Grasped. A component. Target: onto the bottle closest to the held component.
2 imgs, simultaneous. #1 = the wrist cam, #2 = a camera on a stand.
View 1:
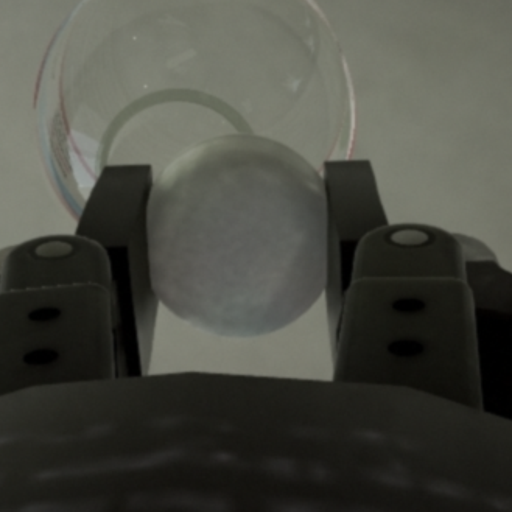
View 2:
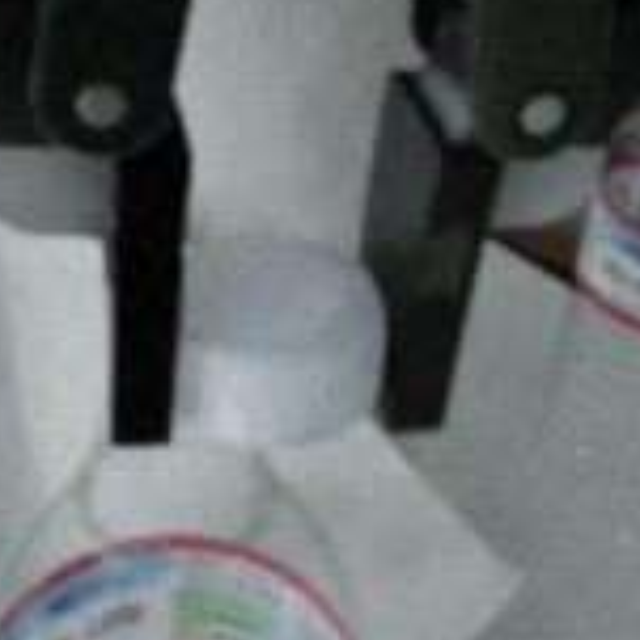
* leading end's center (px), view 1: (239, 225)
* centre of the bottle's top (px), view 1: (175, 188)
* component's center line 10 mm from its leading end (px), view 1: (237, 245)
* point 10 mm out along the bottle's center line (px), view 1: (170, 204)
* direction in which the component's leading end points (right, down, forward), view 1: [0.00, -0.28, 0.96]
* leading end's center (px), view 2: (266, 367)
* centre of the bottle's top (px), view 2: (179, 425)
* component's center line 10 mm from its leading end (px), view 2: (272, 302)
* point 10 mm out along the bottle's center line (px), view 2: (181, 365)
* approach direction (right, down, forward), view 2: [-0.07, 0.88, 0.46]
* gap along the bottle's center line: 12 mm
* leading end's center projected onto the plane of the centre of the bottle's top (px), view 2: (260, 438)
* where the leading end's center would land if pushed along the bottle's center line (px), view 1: (241, 205)

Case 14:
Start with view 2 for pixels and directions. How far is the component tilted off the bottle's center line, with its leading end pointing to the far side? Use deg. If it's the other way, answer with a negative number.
1

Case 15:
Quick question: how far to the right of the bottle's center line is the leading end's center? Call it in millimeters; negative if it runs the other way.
11

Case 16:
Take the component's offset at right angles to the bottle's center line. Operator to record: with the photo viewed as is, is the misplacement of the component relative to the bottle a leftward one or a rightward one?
Rightward

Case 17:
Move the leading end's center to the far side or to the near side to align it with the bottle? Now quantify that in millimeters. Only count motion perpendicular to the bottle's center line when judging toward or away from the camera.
2 mm to the far side

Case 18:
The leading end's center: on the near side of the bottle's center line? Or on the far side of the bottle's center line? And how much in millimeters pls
2 mm to the near side

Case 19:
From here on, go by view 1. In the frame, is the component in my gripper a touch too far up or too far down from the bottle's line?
down

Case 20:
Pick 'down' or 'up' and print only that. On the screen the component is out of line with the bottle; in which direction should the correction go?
up
